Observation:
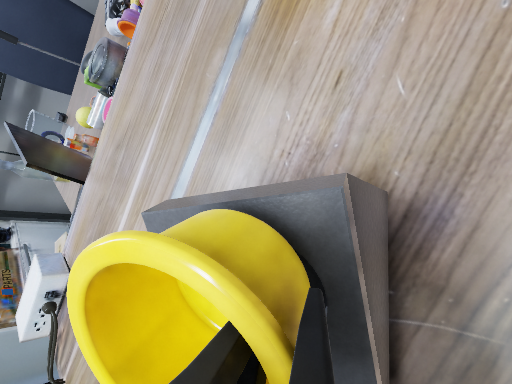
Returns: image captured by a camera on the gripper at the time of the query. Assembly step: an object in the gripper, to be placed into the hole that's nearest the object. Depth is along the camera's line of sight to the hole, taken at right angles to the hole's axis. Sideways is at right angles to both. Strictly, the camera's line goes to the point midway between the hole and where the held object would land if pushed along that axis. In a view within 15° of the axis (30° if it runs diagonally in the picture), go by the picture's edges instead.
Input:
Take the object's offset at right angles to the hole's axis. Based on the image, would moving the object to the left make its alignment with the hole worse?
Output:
Yes

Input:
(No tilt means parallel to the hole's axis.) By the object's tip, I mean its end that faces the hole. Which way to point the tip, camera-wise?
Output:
Away from the camera.

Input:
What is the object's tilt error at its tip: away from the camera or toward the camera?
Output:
The tip is off by 2° toward the camera.

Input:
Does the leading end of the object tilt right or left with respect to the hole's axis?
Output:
Right

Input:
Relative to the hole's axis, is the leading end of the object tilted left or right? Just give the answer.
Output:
Right

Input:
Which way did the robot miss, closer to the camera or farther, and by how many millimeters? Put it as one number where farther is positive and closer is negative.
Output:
-14.9 mm

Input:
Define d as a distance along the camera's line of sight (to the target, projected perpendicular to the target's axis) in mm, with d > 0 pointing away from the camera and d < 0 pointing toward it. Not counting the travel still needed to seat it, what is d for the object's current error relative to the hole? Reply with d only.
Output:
-14.9
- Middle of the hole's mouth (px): (256, 295)
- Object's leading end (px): (237, 278)
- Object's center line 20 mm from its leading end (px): (213, 308)
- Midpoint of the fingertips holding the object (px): (290, 300)
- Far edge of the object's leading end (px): (212, 321)
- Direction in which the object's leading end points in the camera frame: [0.40, -0.31, 0.86]
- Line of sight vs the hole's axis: 43 degrees
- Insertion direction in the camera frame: [0.35, -0.30, 0.89]
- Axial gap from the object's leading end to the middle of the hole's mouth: 13.9 mm
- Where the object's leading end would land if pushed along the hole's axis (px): (248, 261)
